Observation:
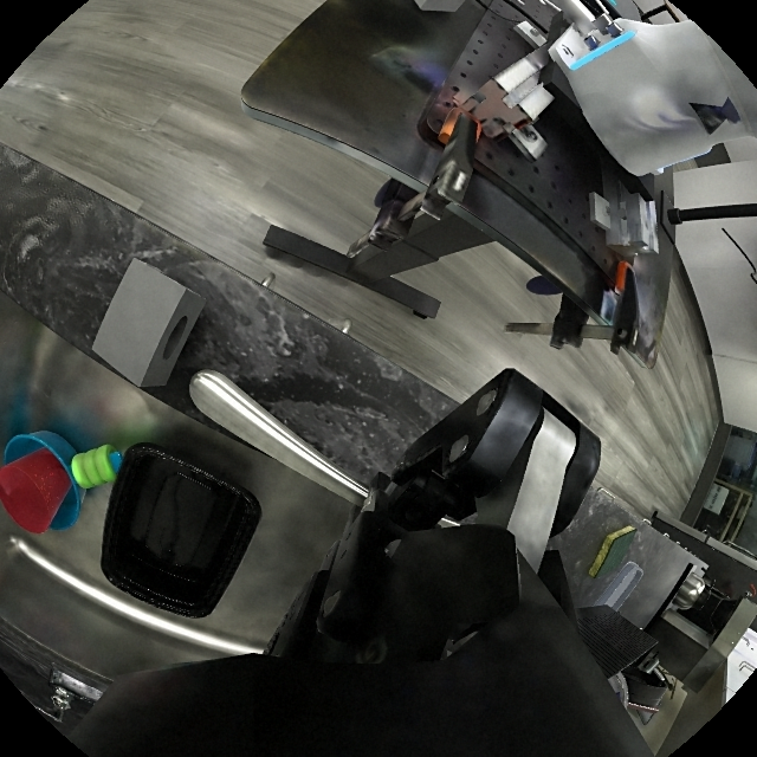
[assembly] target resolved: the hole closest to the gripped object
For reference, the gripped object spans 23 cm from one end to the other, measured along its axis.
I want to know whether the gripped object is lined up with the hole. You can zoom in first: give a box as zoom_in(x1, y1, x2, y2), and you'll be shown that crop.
zoom_in(130, 260, 350, 480)
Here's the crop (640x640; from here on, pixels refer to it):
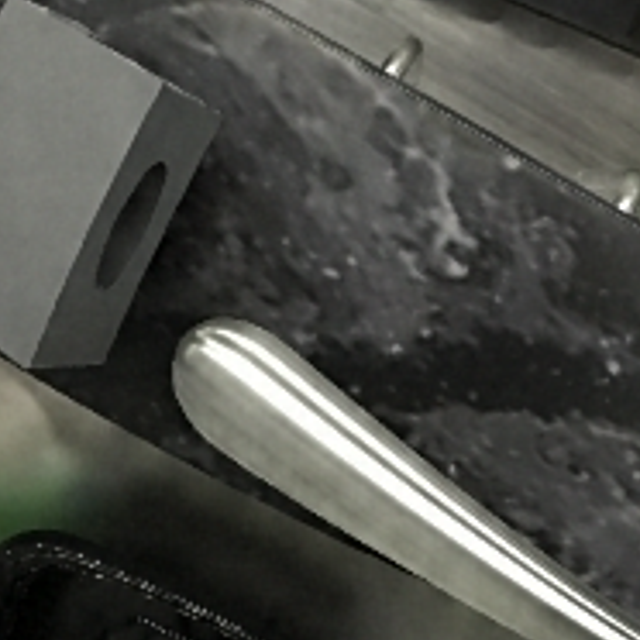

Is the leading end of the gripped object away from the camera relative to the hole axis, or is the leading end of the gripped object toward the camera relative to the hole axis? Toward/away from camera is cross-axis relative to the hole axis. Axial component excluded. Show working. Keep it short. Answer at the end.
Leading end at (180, 342), hole at (130, 227)
Gap along the axis ≈ 13.0 mm
Pushed straight in, it lands at (123, 303)
Its miss has a component of 33.3 px away from the camera
Scale that way ≈ 2.87 px/mm
Offset = 33.3 / 2.87 = 11.6 mm
So: Away

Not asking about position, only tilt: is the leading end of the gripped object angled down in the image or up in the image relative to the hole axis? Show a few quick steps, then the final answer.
Leading end at (180, 342)
50 mm back along its center line: (426, 523)
If it were straight, that would be at (439, 501)
The difference has a component of 26.0 px down in the image
At about 6.46 px/mm, that's 26.0 / 6.46 = 4.0 mm
Its rear end leans asin(4.0 / 50) = 5° that way, so its leading end points up in the image
So: Up

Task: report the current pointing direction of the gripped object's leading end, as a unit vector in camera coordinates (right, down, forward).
[-0.83, -0.55, -0.06]

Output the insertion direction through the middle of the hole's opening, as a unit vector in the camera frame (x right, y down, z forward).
[-0.87, -0.48, -0.08]
